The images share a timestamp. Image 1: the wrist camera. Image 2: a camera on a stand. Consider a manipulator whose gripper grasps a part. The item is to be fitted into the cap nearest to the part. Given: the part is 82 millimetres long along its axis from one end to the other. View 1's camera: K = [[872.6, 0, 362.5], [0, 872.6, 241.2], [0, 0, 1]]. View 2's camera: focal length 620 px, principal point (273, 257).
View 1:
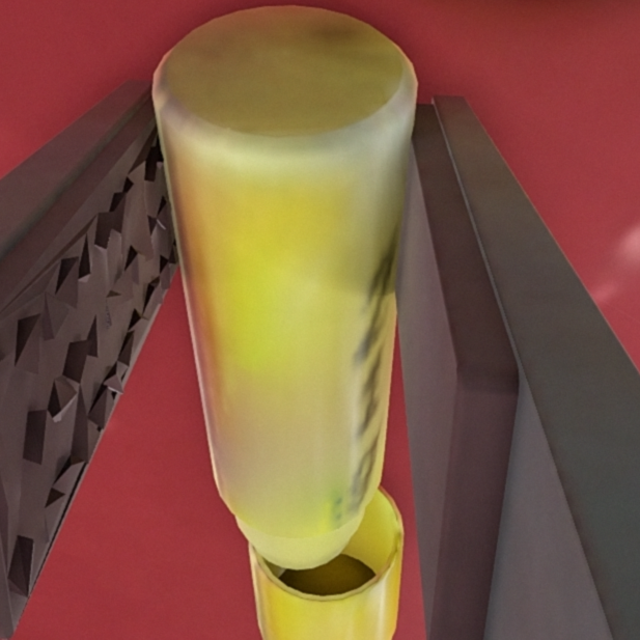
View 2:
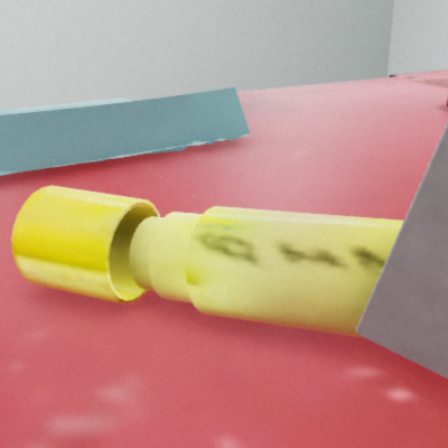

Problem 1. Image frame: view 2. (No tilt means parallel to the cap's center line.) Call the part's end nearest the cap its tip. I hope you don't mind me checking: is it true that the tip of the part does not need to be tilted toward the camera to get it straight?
No
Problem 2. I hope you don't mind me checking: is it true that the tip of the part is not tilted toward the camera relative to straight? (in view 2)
Yes
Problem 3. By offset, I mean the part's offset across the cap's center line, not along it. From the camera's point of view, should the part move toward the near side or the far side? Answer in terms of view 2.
Toward the near side.
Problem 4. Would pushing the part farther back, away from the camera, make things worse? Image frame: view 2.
Yes
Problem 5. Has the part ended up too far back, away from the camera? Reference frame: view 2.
Yes
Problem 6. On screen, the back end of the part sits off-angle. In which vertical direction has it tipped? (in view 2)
Up
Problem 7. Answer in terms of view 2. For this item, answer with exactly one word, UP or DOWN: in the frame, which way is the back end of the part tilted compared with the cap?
UP
